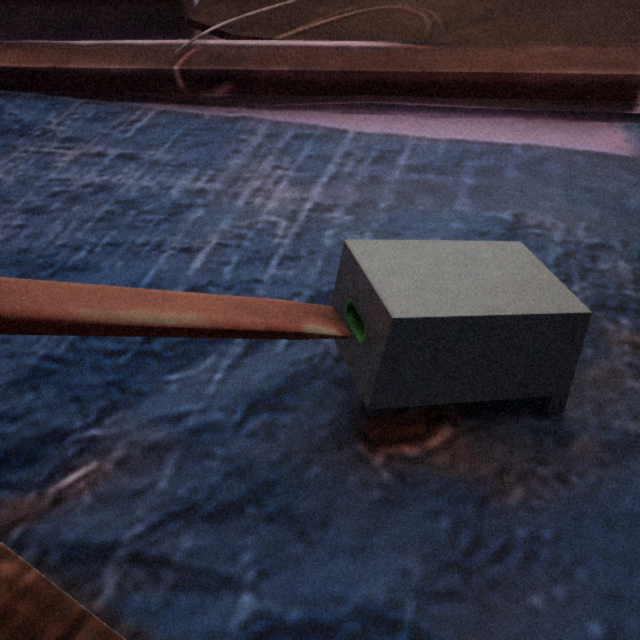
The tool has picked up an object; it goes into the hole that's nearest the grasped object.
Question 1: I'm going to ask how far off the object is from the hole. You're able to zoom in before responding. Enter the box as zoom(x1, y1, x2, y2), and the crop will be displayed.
zoom(180, 200, 430, 450)
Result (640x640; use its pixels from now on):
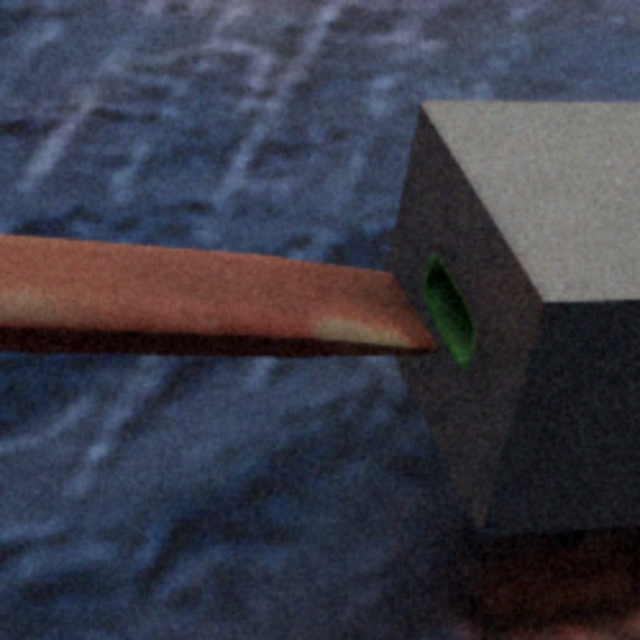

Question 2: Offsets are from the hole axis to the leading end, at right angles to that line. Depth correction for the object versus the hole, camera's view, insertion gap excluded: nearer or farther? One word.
farther

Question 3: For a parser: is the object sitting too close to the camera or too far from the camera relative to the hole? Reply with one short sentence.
It is too close to the camera.

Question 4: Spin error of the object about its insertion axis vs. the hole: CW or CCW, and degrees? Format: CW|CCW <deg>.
CW 6.7

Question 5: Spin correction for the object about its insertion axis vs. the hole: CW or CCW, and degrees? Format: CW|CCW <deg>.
CCW 6.7

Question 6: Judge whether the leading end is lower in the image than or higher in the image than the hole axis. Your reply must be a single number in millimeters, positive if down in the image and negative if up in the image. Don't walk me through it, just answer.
0.1

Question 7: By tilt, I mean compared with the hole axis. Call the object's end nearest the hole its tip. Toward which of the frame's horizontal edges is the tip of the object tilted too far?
Toward the bottom edge

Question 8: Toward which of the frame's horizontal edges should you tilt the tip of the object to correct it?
Toward the top edge

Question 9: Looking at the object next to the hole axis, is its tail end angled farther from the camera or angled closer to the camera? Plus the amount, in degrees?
15.6 deg closer
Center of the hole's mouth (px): [448, 310]
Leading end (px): [413, 312]
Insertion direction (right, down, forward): [0.94, -0.03, 0.33]
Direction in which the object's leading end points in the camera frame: [0.82, 0.04, 0.57]
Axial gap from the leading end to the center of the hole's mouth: 4.9 mm
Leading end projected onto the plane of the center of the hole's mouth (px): [463, 310]
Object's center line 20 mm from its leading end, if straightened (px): [196, 318]
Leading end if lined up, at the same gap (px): [399, 311]
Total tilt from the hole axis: 16.0 deg
